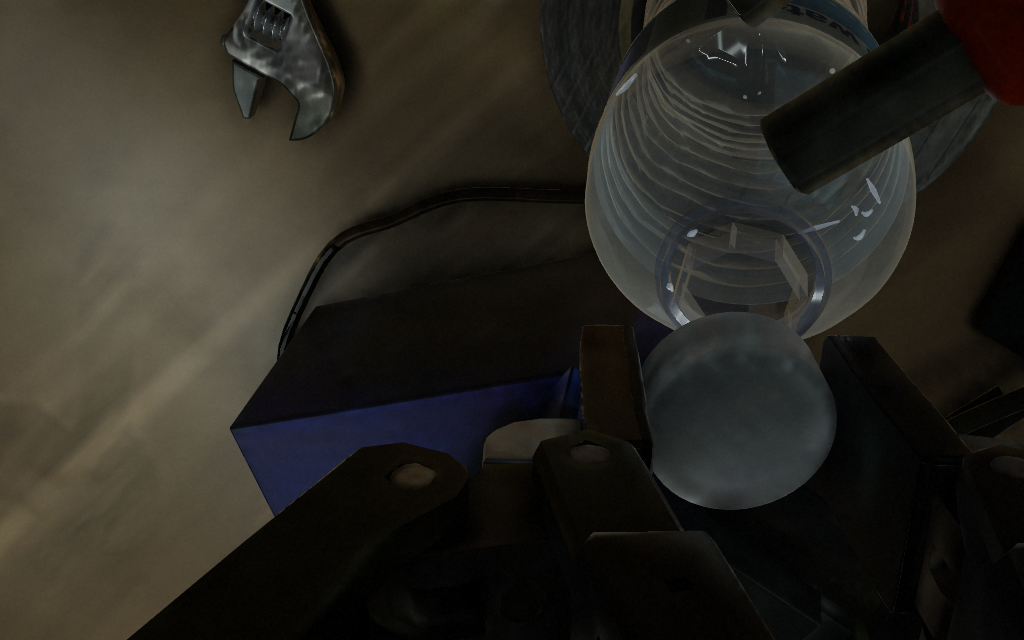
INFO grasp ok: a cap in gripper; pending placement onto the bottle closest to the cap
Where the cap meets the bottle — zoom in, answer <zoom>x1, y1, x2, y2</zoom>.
<zoom>530, 190, 880, 540</zoom>
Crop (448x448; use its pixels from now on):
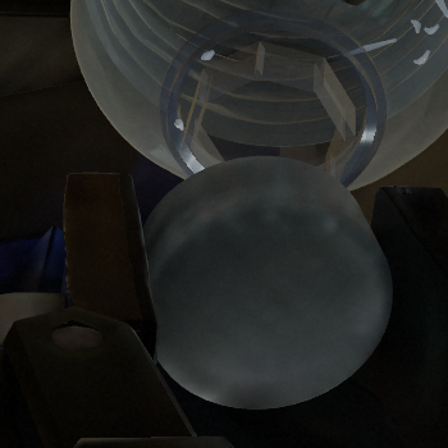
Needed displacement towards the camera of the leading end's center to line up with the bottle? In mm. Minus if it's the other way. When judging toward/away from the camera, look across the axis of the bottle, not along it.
-1
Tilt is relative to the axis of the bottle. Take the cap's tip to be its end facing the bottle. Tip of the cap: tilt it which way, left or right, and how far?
12.0° to the right
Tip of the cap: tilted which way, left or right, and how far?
12.0° to the left
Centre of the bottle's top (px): (266,143)
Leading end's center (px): (251,260)
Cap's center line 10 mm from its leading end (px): (266,313)
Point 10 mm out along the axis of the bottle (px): (262,183)
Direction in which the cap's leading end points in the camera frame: [0.00, -0.51, 0.86]
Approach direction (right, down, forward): [0.21, -0.50, 0.84]
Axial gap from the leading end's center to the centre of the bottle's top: 28 mm
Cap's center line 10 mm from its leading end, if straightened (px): (246,312)
